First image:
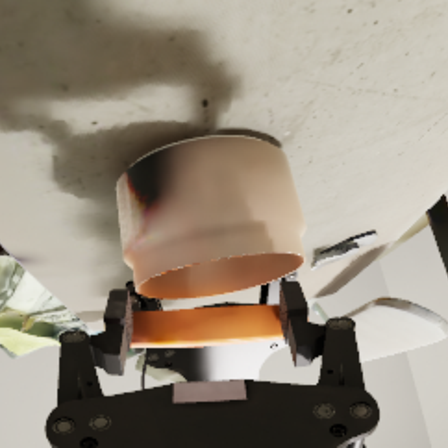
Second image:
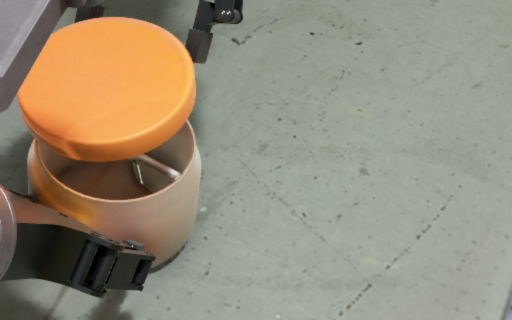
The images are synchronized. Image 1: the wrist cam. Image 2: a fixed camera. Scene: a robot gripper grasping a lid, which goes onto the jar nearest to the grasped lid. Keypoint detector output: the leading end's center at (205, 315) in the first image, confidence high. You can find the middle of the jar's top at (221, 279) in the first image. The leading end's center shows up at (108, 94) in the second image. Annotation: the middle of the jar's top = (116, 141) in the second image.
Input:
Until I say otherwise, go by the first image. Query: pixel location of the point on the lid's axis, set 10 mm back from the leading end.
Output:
(207, 336)
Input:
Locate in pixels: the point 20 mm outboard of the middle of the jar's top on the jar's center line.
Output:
(229, 317)
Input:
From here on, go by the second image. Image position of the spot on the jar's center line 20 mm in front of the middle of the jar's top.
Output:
(117, 114)
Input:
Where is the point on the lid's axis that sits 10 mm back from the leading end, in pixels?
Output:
(105, 80)
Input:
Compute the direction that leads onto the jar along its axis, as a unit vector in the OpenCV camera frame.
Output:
[-0.12, 0.67, 0.73]
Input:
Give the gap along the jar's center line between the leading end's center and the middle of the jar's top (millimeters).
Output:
18.8 mm
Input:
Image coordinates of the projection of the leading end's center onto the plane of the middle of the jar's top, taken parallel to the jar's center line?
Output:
(107, 119)
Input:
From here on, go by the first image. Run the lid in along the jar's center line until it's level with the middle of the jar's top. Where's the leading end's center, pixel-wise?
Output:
(199, 277)
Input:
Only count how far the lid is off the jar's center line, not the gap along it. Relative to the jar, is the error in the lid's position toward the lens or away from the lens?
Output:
Toward the lens
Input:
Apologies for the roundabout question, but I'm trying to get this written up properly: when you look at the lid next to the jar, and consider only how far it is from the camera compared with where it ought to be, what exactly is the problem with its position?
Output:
It's too close to the camera
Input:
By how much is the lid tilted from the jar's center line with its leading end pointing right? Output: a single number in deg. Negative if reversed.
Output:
6
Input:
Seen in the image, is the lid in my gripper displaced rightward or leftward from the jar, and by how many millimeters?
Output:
Leftward, 10.3 mm
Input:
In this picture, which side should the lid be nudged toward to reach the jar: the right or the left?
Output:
It should be nudged toward the right.
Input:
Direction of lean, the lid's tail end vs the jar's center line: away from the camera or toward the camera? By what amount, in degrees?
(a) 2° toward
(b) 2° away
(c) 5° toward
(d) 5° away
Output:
d
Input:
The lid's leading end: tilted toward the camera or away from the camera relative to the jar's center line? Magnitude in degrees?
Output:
toward, 5°
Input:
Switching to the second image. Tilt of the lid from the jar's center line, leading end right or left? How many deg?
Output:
right, 8°
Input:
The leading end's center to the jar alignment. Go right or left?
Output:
right
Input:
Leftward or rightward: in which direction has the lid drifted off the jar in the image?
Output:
Leftward
